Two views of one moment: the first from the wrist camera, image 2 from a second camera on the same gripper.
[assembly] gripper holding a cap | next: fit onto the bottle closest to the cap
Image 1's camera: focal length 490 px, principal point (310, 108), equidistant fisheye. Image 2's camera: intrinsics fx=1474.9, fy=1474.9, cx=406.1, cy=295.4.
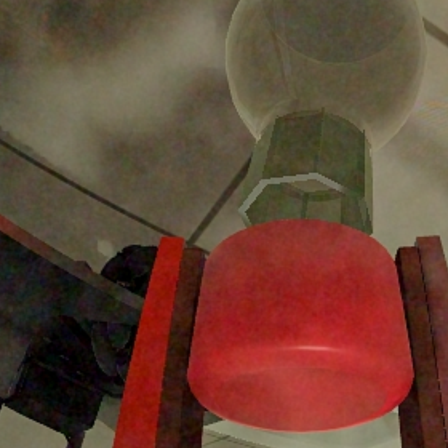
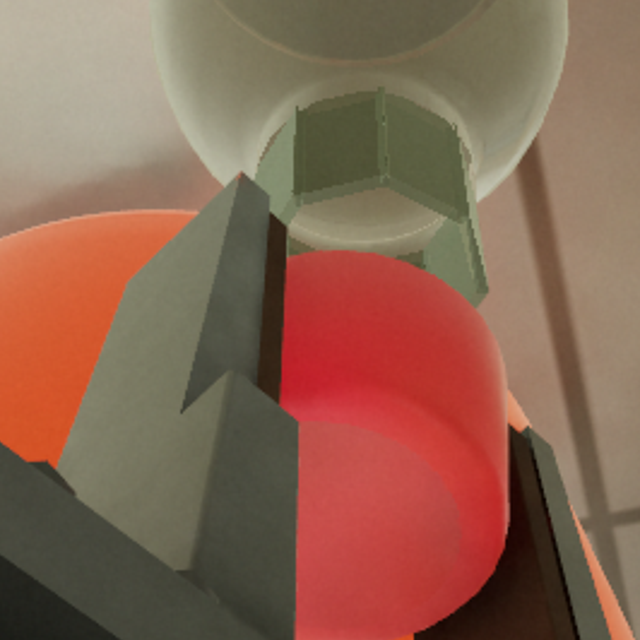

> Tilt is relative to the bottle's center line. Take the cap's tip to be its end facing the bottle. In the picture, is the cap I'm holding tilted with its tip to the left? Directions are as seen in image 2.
No
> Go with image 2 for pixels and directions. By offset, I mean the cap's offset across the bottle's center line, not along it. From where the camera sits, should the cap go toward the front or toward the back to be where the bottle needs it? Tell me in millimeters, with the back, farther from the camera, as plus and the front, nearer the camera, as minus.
-1.7 mm
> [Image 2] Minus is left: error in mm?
-2.3 mm
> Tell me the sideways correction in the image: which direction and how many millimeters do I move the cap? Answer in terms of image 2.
Right, 2.3 mm
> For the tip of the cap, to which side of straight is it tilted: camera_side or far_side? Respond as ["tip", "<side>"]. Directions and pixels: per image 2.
["tip", "far_side"]
